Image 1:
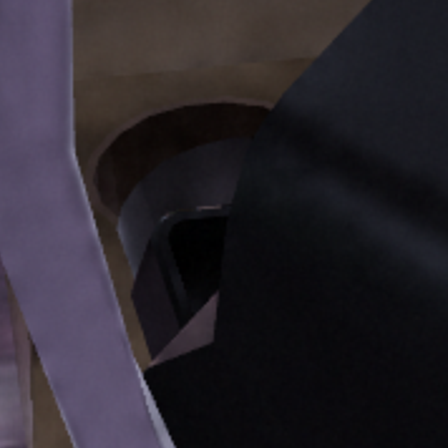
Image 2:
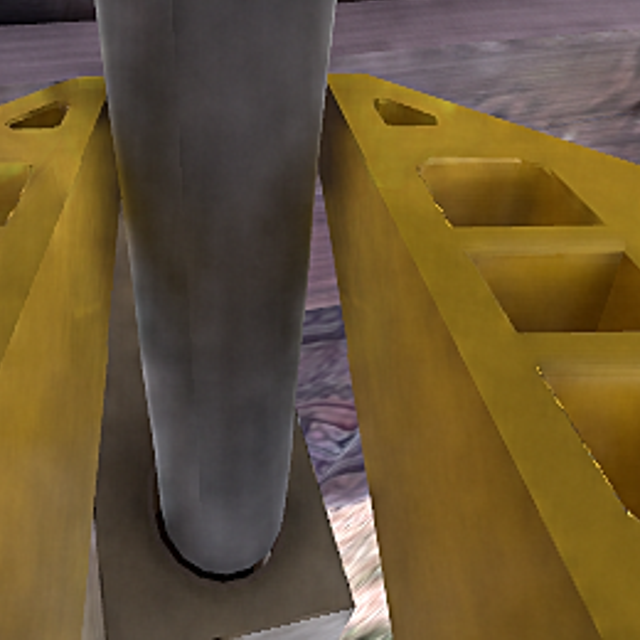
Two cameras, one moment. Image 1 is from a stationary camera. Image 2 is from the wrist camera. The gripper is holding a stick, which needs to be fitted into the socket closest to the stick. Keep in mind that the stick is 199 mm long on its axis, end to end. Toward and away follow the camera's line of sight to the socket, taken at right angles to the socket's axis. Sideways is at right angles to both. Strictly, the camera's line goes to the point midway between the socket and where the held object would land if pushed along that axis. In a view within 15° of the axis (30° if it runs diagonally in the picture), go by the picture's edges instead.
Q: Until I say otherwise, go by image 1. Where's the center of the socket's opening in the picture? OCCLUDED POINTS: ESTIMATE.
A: [205, 168]
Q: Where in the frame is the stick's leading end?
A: [216, 204]
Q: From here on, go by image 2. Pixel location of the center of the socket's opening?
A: [217, 497]
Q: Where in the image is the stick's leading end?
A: [222, 492]
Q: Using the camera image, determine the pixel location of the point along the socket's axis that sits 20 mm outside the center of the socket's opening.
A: [234, 444]
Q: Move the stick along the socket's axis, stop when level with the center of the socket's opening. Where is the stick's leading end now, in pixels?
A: [217, 508]
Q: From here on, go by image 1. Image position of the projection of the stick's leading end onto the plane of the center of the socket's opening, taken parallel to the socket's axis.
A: [210, 159]
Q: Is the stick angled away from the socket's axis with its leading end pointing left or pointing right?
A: left
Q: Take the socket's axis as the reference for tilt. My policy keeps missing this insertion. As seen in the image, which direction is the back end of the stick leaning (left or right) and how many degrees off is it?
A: Right, 10 degrees
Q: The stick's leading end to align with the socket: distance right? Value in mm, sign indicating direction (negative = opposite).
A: -0.6
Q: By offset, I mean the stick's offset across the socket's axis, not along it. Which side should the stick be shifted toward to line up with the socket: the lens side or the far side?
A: the far side
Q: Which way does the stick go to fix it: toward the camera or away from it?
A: Away from the camera, 1.5 mm.
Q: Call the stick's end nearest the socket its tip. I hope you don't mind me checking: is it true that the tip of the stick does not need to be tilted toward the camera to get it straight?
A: No
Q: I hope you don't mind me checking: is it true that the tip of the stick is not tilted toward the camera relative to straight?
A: Yes
